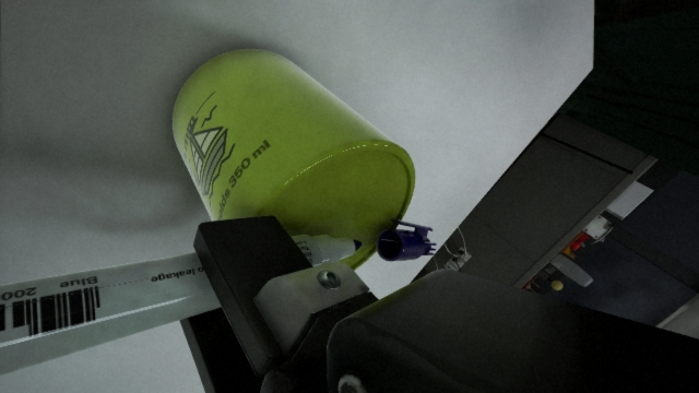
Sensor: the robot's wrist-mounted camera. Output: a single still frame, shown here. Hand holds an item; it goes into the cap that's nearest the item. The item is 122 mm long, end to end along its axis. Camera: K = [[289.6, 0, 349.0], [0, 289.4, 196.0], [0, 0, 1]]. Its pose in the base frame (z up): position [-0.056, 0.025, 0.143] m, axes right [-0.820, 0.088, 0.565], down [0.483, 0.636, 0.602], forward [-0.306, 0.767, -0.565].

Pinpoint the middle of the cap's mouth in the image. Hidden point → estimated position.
[389, 244]
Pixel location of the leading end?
[360, 243]
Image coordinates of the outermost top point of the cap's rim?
[389, 230]
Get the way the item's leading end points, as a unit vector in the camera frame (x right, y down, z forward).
[0.67, -0.03, 0.74]
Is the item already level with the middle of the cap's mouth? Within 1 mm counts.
No
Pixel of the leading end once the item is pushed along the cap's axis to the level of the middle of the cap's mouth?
[389, 244]
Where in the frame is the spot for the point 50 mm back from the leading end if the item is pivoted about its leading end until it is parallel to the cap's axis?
[253, 241]
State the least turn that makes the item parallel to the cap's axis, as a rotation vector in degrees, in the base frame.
[3, 3, -9]
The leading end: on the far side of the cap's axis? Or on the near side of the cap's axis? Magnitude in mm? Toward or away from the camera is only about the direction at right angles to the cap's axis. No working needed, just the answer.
0 mm
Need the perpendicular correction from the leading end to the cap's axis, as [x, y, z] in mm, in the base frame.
[0.2, 0.2, -0.2]
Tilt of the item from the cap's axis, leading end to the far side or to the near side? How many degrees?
Near side, 3°
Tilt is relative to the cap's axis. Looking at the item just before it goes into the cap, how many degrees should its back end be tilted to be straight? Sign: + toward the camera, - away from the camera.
+3°
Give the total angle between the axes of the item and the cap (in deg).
10°
